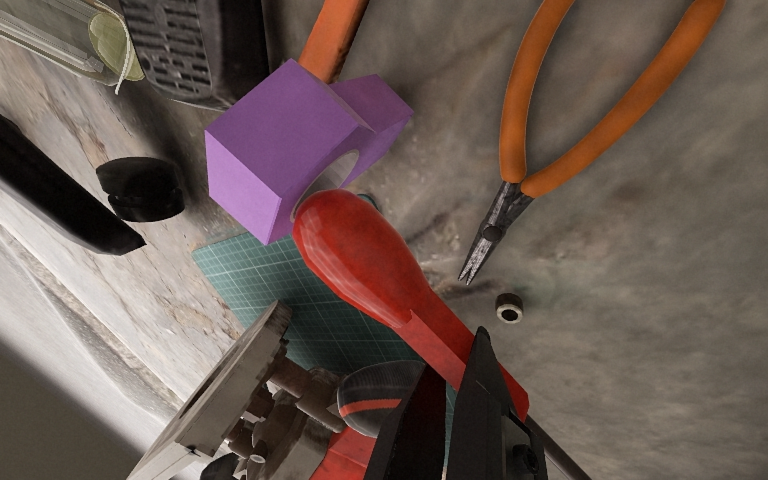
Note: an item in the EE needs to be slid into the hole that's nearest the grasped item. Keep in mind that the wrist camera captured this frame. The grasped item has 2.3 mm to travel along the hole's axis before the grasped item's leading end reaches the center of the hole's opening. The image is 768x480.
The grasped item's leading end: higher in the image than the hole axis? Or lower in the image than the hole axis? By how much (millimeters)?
Lower, 9.6 mm
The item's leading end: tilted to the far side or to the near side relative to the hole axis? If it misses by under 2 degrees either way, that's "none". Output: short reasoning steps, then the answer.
Leading end at (310, 203)
50 mm back along its center line: (398, 293)
If it were straight, that would be at (400, 287)
The difference has a component of 3.1 px to the near side
At about 0.65 px/mm, that's 3.1 / 0.65 = 4.8 mm
Its tail end leans asin(4.8 / 50) = 6° that way, so its leading end points to the far side
Answer: Far side
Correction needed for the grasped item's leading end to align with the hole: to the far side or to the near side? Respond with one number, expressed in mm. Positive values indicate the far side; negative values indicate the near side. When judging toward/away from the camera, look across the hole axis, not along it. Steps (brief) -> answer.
Leading end at (310, 203), hole at (326, 187)
Gap along the axis ≈ 2.3 mm
Pushed straight in, it lands at (305, 199)
Its miss has a component of 6.4 px to the near side
Scale that way ≈ 0.59 px/mm
Offset = 6.4 / 0.59 = 10.8 mm
Answer: 10.8
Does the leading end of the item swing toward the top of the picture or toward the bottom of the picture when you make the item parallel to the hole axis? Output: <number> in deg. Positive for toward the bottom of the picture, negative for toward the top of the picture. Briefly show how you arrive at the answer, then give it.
Leading end at (310, 203)
50 mm back along its center line: (398, 293)
If it were straight, that would be at (400, 287)
The difference has a component of 5.6 px toward the bottom of the picture
At about 2.48 px/mm, that's 5.6 / 2.48 = 2.3 mm
Its tail end leans asin(2.3 / 50) = 3° that way, so its leading end points toward the top of the picture
Answer: 3
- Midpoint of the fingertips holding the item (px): (461, 339)
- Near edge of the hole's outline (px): (318, 177)
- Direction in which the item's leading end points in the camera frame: [-0.70, -0.71, 0.02]
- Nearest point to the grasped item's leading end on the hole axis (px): (330, 191)
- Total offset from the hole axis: 14.5 mm
